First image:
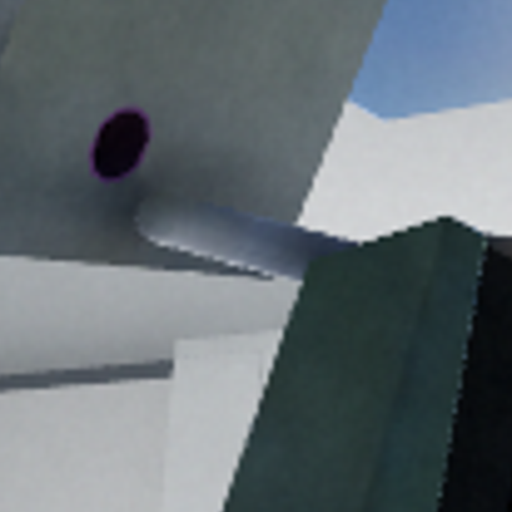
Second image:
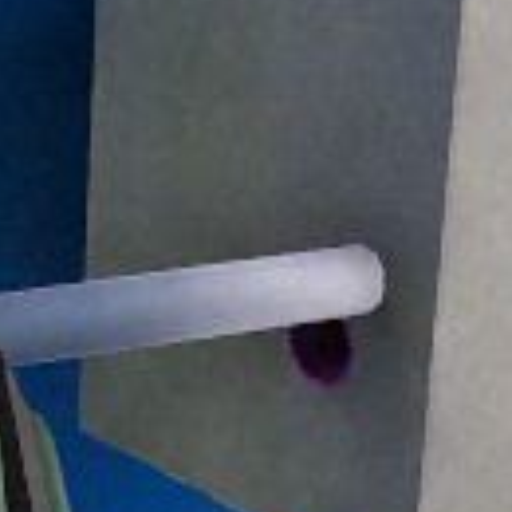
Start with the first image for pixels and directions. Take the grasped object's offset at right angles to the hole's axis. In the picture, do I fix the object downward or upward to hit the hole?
Fix it upward in the picture.

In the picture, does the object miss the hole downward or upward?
It misses downward in the picture.

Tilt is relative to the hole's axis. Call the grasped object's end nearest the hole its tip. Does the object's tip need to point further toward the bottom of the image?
No

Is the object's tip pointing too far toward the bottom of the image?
Yes

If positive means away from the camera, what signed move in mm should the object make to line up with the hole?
-9.1 mm

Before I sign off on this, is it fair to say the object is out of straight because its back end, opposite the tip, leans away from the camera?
No
